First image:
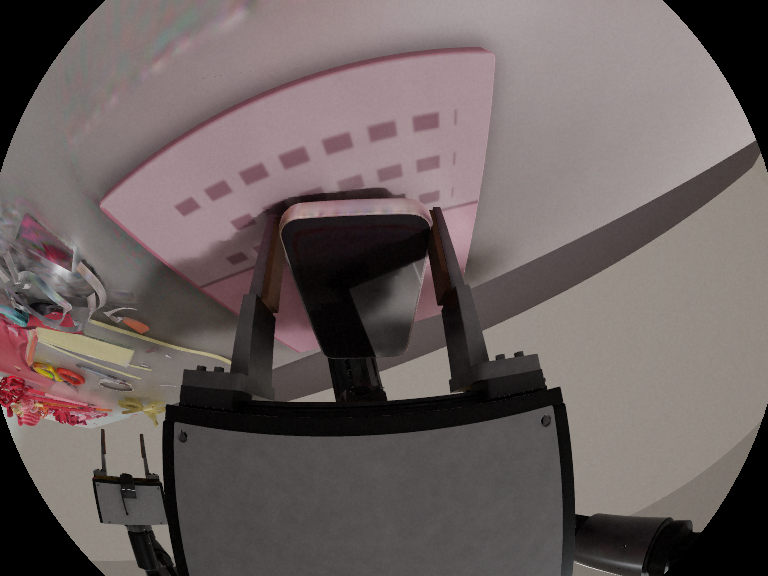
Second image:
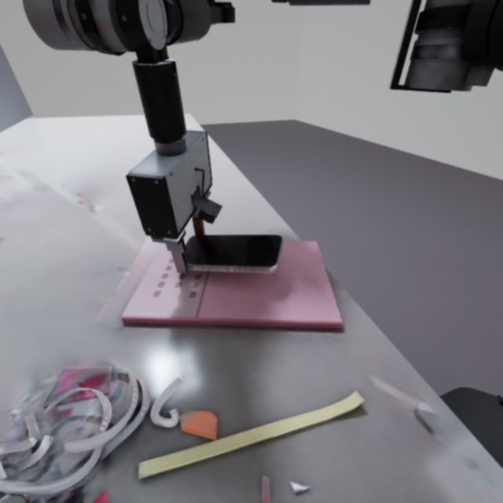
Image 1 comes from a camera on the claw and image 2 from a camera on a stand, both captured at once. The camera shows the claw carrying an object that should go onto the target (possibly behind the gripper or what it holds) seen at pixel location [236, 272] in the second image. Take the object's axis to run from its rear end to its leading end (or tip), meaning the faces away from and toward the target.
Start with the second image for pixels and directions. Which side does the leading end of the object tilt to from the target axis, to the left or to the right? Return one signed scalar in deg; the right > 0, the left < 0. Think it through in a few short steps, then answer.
Leading end at (230, 255)
10 mm back along its center line: (229, 250)
If it were straight, that would be at (230, 250)
The difference has a component of 1.2 px to the left
At about 0.64 px/mm, that's 1.2 / 0.64 = 1.9 mm
Its rear end leans asin(1.9 / 10) = 11° that way, so its leading end points to the right
Final answer: 11
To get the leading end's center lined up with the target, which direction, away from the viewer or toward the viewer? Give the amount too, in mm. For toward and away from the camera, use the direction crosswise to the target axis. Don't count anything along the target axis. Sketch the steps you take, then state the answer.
The second image: leading end at (230, 255), target at (236, 272)
The first image: leading end at (360, 296), target at (343, 277)
Let g be the gap along the axis, d the offset away from the second image's camera, and s the offset to the right in the second image
s ≈ -8.2 mm
In the second image it looks 27.1 mm out along the axis: 0.8 g + 0.6 d + 0.01 s = 27.1
In the first image it looks 9.5 mm across the axis (right is positive): 0.96 d + 0.27 s = 9.5
Solving: g = 24.8 mm, d = 12.2 mm
Final answer: Toward, 12.2 mm
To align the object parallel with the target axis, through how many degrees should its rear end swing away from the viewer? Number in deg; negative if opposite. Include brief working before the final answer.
If it were straight, the object would be seen about 57° from end-on
It's seen about 50° from end-on
Its rear end leans 57 - 50 = 7° toward the viewer, so its leading end points away from the viewer
Final answer: 7
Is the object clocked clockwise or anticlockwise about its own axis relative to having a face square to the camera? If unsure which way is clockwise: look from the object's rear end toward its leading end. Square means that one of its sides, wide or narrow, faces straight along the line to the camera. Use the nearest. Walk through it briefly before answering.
Across its leading end, its midline runs from (185, 254) to (281, 256)
Square to the camera, that would run from (181, 269) to (279, 241)
So it's rolled about 26° clockwise
Final answer: Clockwise
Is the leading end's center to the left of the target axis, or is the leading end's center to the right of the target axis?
Left
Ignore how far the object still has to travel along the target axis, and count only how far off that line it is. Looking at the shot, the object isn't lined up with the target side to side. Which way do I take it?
Right
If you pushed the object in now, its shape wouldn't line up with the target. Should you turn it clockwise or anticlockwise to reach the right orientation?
Turn it anticlockwise.
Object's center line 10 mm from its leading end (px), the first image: (361, 308)
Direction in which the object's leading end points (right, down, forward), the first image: [-0.07, -0.80, 0.60]
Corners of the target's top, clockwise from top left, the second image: (165, 237), (316, 240), (343, 324), (119, 318)
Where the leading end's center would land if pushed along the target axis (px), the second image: (231, 267)
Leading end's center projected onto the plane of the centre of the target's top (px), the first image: (354, 267)
